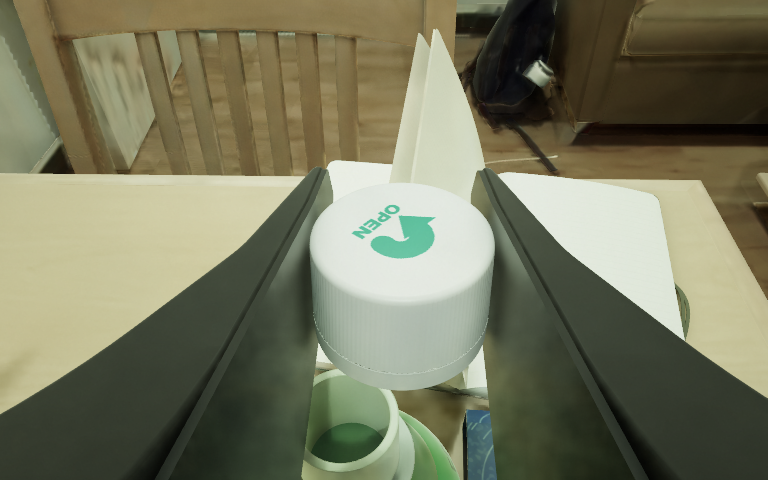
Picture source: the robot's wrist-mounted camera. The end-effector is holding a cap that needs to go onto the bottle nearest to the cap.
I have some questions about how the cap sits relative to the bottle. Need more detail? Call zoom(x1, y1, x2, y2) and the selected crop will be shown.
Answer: zoom(180, 90, 570, 480)
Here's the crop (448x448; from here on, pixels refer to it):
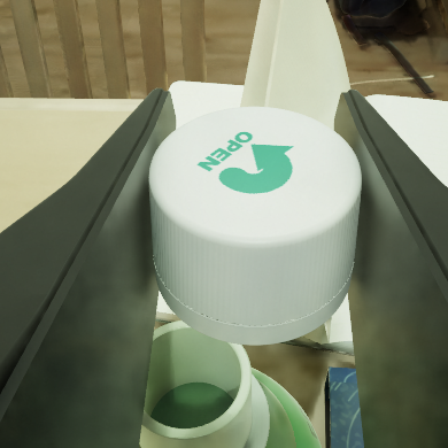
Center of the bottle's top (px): (187, 374)
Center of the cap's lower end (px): (253, 263)
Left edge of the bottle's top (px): (122, 380)
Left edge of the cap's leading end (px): (155, 269)
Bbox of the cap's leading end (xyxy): [155, 197, 351, 345]
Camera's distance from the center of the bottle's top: 13.3 cm
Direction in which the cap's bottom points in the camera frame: [0.01, 0.76, 0.65]
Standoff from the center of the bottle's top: 34.2 mm
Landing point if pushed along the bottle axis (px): (253, 367)
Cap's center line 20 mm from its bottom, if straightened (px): (253, 175)
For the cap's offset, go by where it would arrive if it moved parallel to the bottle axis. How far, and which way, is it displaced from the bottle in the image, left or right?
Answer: 12.9 mm right
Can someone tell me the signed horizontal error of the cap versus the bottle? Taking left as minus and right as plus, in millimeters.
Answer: +12.9 mm
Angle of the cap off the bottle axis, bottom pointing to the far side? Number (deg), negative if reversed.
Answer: -5
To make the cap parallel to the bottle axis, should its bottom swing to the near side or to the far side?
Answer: Far side
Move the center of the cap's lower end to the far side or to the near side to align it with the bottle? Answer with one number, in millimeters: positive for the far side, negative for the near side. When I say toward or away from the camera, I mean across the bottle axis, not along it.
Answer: -0.3
